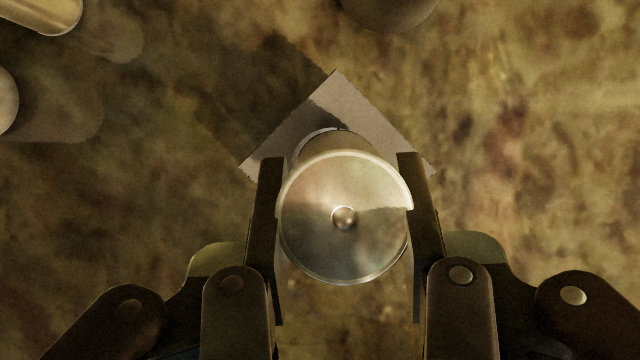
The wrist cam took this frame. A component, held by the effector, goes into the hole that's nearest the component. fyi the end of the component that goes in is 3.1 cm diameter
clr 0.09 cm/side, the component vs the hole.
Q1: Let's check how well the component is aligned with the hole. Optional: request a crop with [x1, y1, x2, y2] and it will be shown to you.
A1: [270, 50, 470, 250]
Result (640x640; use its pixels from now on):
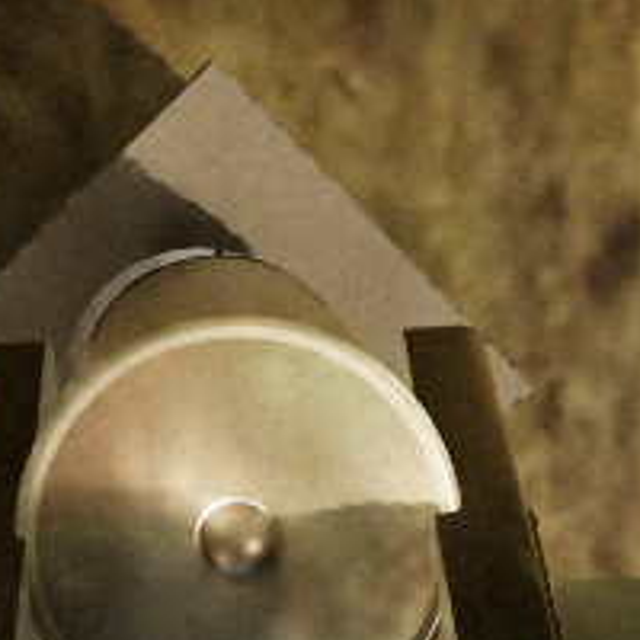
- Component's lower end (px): (218, 392)
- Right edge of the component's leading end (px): (356, 392)
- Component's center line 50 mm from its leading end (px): (226, 464)
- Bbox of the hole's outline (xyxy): [62, 248, 337, 523]
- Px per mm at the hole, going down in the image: 8.4
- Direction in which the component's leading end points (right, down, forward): [0.02, -0.14, 0.99]
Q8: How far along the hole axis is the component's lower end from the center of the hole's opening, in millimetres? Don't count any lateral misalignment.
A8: Unclear from nearly end-on: probably 0 to 18 mm. A side view would settle it.
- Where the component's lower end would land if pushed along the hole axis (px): (217, 388)
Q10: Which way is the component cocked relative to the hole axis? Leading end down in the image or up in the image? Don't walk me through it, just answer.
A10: Up
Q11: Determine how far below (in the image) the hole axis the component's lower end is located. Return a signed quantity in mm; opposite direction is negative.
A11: 0.2
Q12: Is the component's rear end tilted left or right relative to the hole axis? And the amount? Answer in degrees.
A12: 0 degrees
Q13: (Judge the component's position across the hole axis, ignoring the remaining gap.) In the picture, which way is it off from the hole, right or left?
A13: right
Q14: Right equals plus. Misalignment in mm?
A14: 2.1 mm
